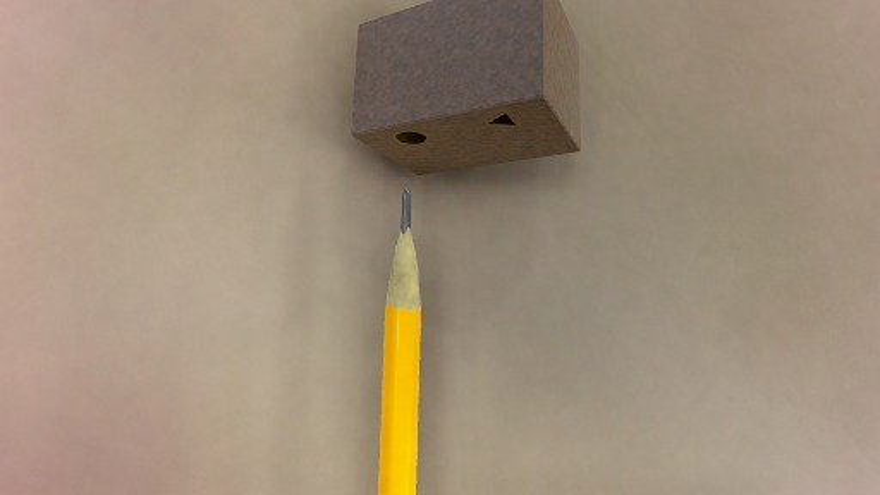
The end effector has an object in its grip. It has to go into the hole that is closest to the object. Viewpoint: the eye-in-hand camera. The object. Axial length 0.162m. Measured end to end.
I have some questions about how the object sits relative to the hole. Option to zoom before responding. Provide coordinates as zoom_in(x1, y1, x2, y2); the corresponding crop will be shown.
zoom_in(260, 80, 560, 380)
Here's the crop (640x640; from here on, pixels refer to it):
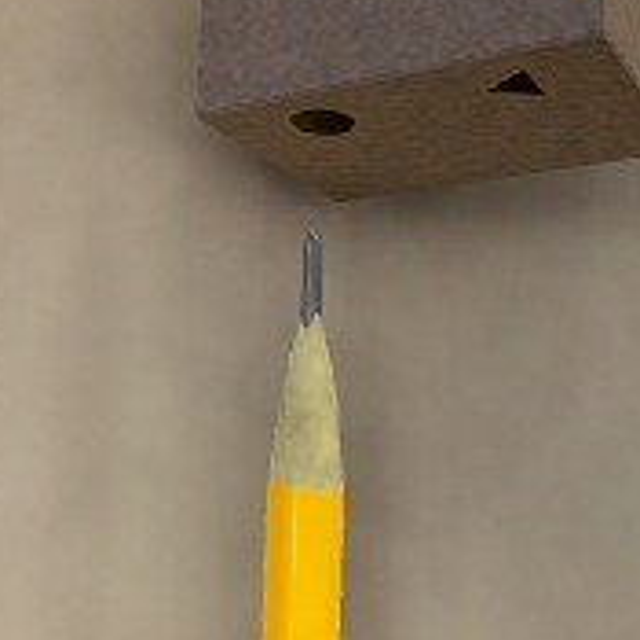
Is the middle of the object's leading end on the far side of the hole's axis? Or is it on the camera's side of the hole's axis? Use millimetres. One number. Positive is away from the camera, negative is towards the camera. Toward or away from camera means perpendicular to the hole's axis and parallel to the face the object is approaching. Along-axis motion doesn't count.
-8
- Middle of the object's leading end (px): [314, 231]
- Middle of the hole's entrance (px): [322, 122]
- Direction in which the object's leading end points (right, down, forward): [0.02, -0.98, 0.18]
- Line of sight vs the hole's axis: 67°
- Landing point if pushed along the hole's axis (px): [320, 93]
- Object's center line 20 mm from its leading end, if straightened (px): [305, 425]
